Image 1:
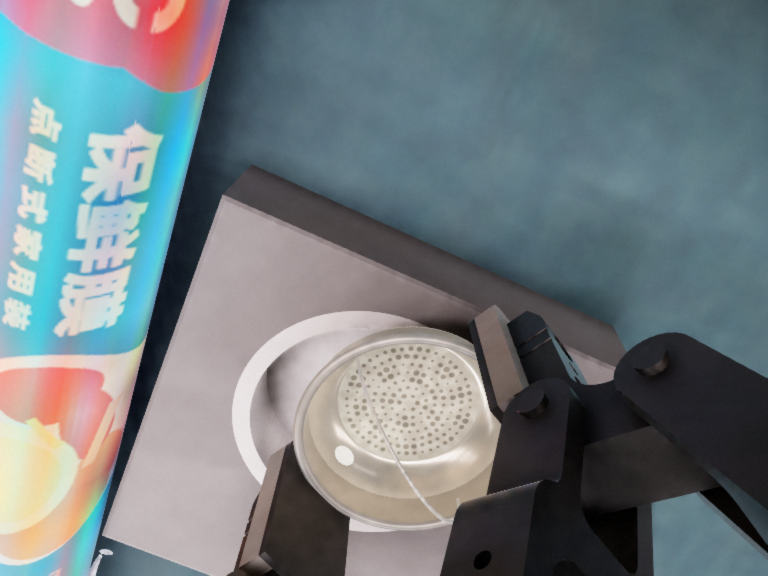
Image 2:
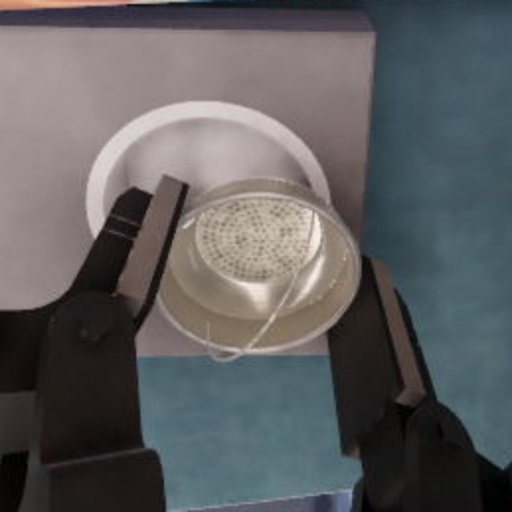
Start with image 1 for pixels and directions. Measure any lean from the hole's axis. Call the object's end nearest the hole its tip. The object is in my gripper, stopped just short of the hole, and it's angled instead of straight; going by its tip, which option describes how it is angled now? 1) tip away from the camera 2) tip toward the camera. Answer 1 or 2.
1
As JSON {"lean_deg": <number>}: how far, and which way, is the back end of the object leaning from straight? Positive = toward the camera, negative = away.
{"lean_deg": 2}
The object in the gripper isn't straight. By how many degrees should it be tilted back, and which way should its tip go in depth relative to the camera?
2°, tip toward the camera
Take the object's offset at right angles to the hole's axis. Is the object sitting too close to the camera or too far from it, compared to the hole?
Too close
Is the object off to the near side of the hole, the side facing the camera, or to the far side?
near
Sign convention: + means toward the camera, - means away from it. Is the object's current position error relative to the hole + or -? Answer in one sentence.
The error is +.
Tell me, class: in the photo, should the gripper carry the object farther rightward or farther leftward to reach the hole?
It should carry it farther leftward.
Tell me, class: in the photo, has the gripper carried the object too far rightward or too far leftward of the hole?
It has carried it too far rightward.
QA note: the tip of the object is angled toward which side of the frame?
Left
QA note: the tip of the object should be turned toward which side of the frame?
Right
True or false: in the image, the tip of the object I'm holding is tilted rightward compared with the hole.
False
